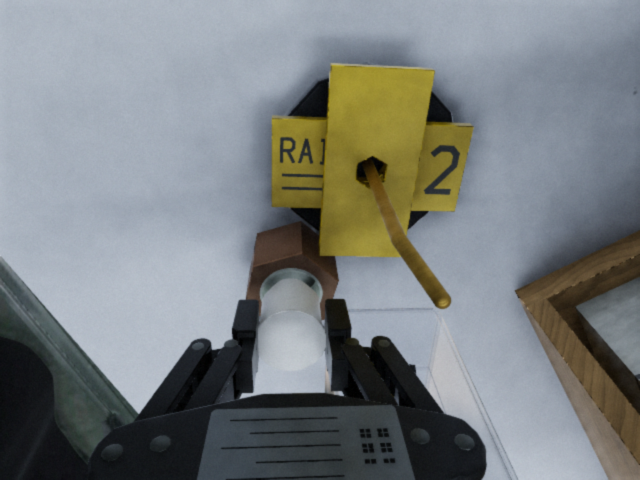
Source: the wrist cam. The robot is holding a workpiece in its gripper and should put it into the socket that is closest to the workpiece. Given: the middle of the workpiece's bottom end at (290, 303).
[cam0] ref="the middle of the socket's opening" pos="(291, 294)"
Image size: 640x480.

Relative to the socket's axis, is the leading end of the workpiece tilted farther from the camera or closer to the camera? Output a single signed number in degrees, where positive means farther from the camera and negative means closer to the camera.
7
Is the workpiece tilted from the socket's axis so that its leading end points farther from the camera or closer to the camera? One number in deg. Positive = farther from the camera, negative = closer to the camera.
7
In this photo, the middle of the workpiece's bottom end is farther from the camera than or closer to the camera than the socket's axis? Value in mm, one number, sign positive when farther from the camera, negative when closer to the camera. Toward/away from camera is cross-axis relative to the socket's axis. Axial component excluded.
0.4
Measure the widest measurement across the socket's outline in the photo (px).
58
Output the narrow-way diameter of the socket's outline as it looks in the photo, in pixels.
46
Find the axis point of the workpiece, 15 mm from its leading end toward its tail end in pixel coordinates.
(290, 324)
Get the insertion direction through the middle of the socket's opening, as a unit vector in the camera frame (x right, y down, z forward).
[-0.06, -0.50, 0.86]
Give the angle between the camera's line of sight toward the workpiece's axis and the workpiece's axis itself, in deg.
31
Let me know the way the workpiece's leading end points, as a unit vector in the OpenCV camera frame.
[-0.06, -0.39, 0.92]
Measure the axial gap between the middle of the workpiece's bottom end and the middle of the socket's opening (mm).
6.0
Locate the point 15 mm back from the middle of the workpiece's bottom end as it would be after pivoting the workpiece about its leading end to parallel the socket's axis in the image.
(290, 328)
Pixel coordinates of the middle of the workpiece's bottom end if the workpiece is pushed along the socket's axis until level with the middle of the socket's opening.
(290, 295)
